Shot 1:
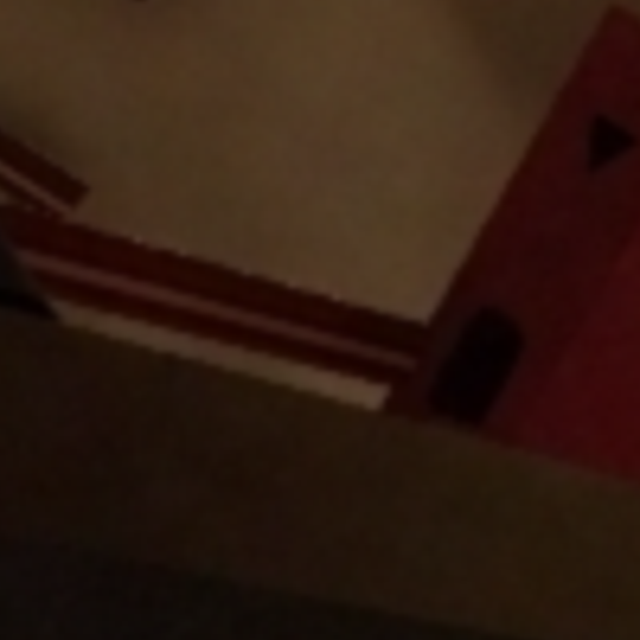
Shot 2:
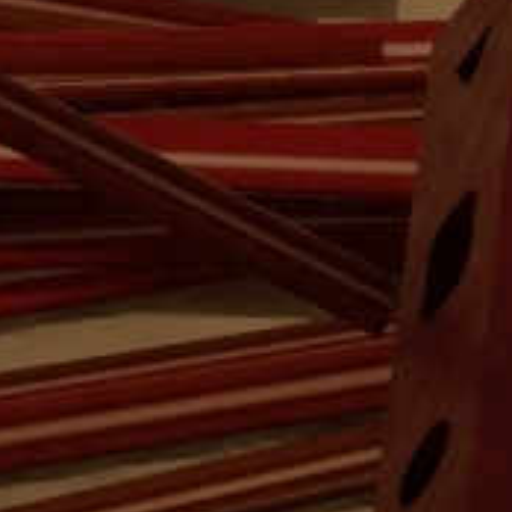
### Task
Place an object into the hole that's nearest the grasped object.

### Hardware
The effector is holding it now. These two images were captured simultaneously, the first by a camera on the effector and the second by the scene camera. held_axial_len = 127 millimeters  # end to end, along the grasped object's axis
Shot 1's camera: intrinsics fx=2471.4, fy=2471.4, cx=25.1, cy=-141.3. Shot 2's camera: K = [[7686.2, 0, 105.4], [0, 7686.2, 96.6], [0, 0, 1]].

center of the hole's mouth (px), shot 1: (475, 370)
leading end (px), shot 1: (412, 356)
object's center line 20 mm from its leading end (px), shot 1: (248, 311)
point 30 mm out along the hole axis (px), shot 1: (224, 297)
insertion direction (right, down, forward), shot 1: [0.74, 0.31, 0.60]
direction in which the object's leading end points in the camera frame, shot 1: [0.74, 0.30, 0.61]
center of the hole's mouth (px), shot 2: (449, 254)
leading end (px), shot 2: (385, 307)
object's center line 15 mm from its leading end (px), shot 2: (191, 206)
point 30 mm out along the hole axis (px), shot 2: (58, 51)
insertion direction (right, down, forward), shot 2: [0.86, 0.45, 0.22]
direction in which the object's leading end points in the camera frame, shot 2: [0.86, 0.45, 0.23]
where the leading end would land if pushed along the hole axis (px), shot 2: (410, 320)
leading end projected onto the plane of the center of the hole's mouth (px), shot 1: (427, 361)
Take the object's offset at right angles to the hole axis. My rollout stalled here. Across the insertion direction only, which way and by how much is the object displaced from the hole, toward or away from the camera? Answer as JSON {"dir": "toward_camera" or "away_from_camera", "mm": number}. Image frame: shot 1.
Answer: {"dir": "away_from_camera", "mm": 5}
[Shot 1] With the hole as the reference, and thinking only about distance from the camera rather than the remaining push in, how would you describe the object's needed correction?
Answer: Closer to the camera
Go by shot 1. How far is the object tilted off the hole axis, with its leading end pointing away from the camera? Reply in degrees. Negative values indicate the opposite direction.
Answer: +0.1
